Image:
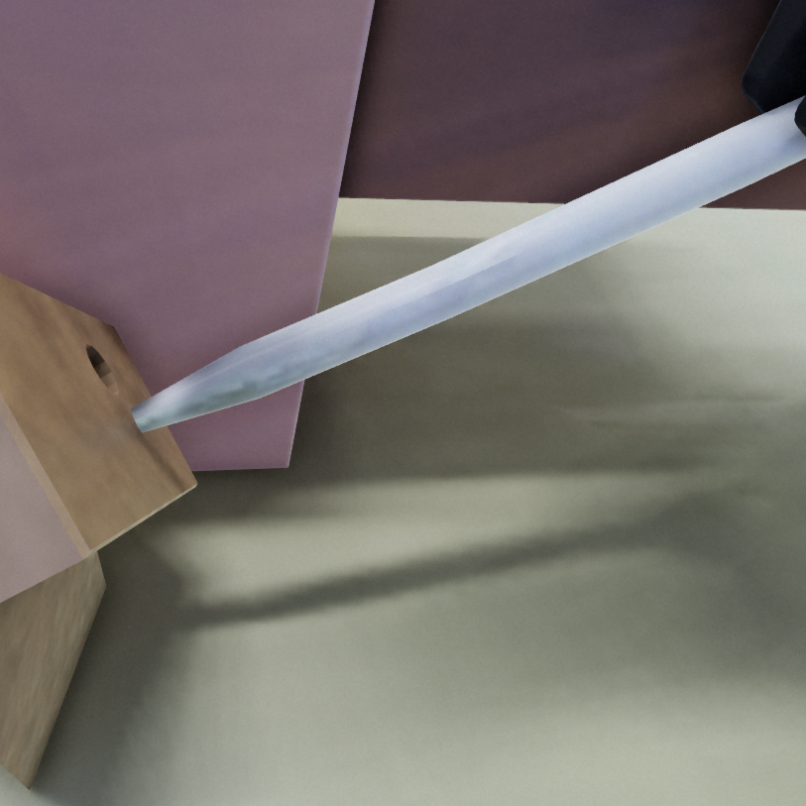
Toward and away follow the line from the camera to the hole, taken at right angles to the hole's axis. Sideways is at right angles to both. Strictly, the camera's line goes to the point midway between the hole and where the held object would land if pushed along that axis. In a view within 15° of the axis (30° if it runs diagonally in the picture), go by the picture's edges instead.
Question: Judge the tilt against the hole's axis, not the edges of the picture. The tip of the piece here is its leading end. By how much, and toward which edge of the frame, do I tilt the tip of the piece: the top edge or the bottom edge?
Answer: 5° toward the bottom edge
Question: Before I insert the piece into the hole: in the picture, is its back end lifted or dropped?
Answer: Dropped
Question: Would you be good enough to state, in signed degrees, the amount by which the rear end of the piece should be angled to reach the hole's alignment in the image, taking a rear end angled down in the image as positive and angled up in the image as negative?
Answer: -5°
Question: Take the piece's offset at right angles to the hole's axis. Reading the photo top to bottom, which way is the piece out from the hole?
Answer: Toward the bottom
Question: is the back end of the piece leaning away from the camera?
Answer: yes
